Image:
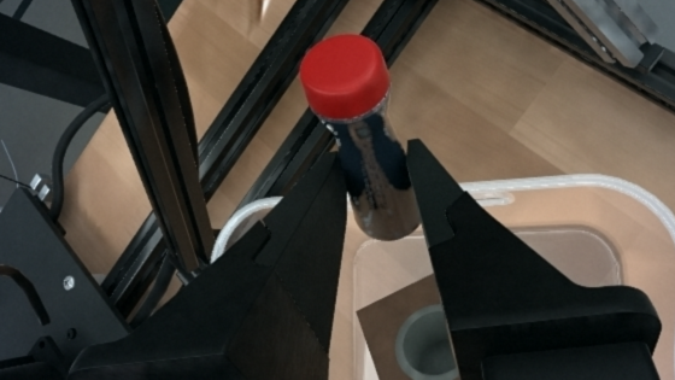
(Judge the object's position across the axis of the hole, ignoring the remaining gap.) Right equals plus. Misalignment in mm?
5 mm

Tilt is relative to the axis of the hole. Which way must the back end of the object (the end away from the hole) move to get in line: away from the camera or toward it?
Away from the camera

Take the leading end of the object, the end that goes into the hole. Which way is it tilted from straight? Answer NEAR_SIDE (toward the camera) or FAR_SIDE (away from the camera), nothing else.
FAR_SIDE

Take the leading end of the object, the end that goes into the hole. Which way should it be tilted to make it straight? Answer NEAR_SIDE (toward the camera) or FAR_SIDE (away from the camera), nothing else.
NEAR_SIDE

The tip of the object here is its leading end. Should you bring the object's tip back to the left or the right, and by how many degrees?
The right, 2°

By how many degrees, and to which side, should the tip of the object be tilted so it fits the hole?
2° to the right
